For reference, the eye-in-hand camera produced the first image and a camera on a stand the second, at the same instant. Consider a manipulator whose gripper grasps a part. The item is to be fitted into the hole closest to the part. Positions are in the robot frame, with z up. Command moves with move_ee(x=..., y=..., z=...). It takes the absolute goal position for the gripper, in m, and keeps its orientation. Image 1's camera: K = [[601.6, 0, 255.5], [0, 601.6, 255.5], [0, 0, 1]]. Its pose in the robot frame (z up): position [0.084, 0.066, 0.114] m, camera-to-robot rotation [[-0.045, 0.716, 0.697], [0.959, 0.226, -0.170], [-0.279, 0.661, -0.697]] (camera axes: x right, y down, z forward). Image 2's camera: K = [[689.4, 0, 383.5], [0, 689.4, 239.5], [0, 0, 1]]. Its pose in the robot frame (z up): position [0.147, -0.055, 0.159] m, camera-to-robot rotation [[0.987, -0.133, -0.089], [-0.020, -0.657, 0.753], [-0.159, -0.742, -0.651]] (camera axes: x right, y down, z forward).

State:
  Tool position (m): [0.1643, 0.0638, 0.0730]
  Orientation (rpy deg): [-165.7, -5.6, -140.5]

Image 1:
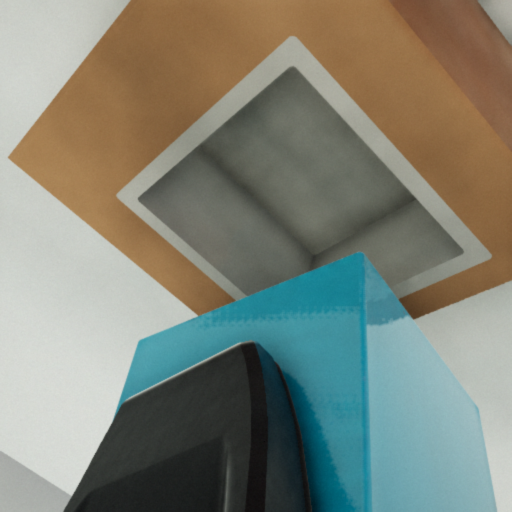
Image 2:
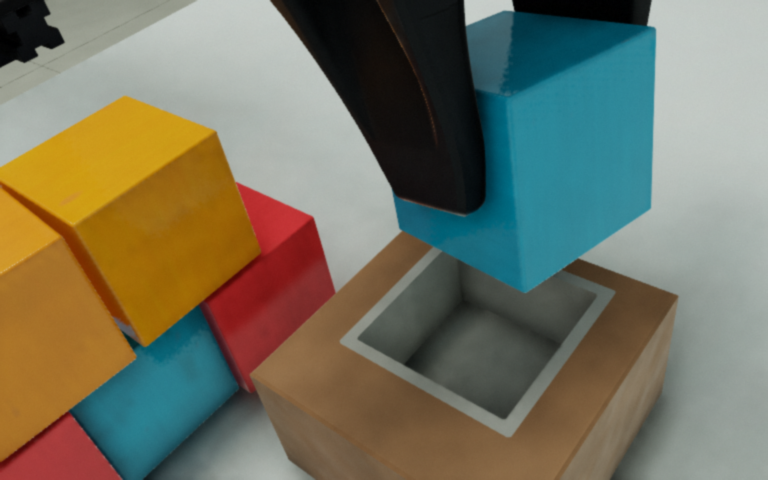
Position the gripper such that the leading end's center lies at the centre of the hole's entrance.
move_ee(x=0.1520, y=0.0547, z=0.0533)
